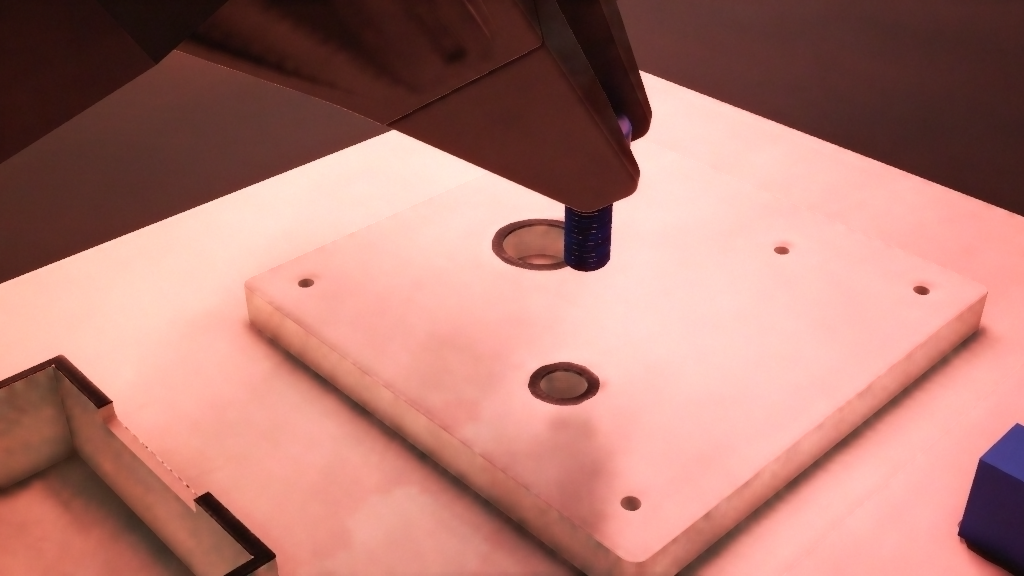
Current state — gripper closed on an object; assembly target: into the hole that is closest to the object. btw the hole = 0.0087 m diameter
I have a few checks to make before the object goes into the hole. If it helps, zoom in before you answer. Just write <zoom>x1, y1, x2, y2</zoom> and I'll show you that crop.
<zoom>420, 100, 760, 440</zoom>
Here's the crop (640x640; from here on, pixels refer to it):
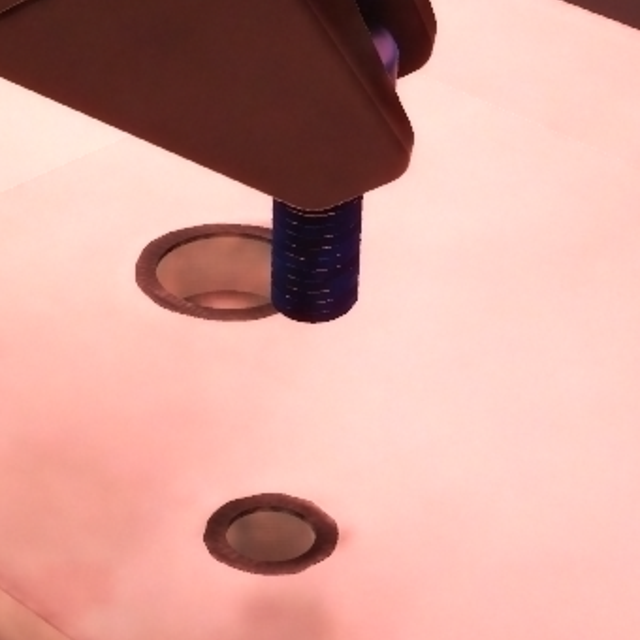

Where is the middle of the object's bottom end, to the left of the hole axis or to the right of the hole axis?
Right

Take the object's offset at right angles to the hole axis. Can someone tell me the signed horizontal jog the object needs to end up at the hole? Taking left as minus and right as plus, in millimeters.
-3.4 mm

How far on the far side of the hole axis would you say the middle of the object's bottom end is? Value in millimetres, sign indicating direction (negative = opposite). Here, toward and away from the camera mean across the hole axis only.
1.7

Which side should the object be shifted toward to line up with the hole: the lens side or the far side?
the lens side

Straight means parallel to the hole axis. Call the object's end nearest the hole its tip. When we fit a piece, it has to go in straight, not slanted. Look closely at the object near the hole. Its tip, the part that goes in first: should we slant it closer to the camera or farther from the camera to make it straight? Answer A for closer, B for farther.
A

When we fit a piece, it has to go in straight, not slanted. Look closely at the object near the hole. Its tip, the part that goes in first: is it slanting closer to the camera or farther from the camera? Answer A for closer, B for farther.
B

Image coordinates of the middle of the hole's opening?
(270,533)

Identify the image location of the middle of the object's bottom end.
(314,296)

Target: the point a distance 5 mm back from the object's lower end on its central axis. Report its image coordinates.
(315,255)

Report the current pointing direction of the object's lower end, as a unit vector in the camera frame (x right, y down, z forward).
[0.02, 0.73, 0.69]

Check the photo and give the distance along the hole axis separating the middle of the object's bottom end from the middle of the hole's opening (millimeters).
26.4

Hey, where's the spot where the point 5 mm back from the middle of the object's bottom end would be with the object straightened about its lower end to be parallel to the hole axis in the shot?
(316,249)

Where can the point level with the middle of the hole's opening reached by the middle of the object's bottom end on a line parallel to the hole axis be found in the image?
(305,523)
